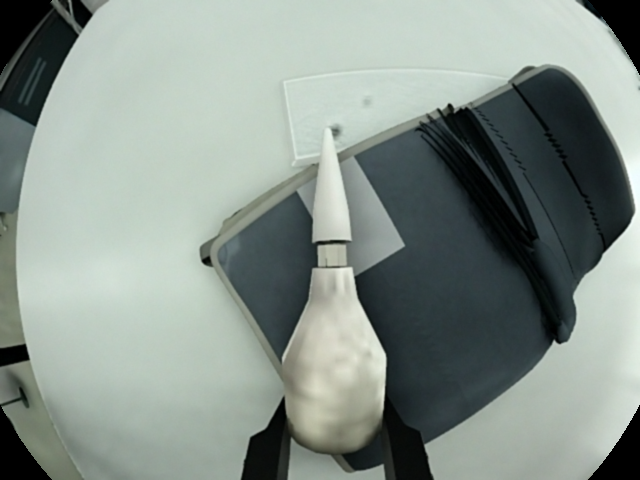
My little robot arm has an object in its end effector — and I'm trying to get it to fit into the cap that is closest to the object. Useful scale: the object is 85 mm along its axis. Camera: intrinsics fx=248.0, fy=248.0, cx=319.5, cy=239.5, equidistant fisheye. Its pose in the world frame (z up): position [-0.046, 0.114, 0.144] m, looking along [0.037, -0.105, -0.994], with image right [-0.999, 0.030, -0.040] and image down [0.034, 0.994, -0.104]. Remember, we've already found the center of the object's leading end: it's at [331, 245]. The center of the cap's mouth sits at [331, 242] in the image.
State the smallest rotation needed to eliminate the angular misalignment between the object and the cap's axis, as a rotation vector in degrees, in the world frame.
[1, 0, 0]

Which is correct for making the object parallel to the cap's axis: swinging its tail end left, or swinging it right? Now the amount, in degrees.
0°

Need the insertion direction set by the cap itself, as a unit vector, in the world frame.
[0.00, -1.00, 0.00]

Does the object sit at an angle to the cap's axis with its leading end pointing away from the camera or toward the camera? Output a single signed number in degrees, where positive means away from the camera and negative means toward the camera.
-1

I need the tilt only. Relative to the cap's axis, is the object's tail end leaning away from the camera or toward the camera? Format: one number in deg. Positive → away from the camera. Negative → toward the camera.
1

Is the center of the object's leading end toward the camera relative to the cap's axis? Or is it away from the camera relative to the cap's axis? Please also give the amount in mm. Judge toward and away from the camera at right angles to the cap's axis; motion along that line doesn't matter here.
Hard to tell from this view: somewhere between 7.0 mm toward and 11.0 mm away. A closer look or another angle would help.

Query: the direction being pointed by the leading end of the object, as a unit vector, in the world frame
[-0.01, -1.00, 0.02]
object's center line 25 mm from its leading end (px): [333, 307]
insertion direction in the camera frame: [-0.03, -0.99, 0.11]
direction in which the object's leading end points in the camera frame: [-0.02, -1.00, 0.09]
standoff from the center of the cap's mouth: 1.4 mm
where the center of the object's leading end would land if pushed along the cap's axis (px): [331, 242]
